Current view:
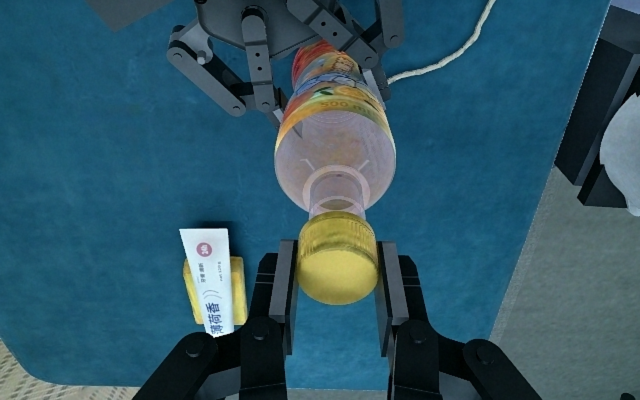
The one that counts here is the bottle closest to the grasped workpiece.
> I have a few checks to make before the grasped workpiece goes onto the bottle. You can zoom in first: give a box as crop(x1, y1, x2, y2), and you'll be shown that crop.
crop(240, 130, 430, 320)
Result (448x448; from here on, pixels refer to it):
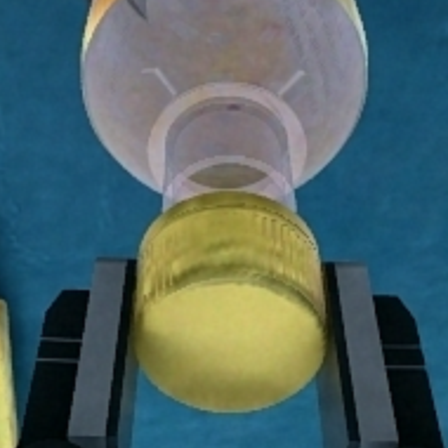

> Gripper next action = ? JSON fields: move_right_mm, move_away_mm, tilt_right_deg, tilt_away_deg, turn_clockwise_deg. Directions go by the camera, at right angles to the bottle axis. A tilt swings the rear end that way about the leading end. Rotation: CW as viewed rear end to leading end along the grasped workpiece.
{"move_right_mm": 0.3, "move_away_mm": 4.3, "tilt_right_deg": 0, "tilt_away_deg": 1, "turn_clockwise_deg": 0}

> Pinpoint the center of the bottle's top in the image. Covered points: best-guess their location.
[229, 211]

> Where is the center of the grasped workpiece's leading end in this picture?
[228, 264]

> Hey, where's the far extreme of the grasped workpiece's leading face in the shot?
[229, 332]

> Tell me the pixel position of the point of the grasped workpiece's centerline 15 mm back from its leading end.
[229, 325]

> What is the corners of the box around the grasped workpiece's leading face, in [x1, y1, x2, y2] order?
[138, 191, 318, 331]

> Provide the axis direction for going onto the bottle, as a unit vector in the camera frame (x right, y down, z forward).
[0.02, -0.56, 0.83]

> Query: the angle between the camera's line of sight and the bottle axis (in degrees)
37

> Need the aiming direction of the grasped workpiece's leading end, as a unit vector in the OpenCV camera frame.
[0.02, -0.55, 0.83]

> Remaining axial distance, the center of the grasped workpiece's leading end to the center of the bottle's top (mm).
20.9 mm

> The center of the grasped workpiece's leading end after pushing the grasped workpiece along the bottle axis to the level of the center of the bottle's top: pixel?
[227, 192]

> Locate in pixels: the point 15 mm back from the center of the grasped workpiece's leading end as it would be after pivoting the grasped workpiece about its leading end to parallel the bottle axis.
[229, 326]
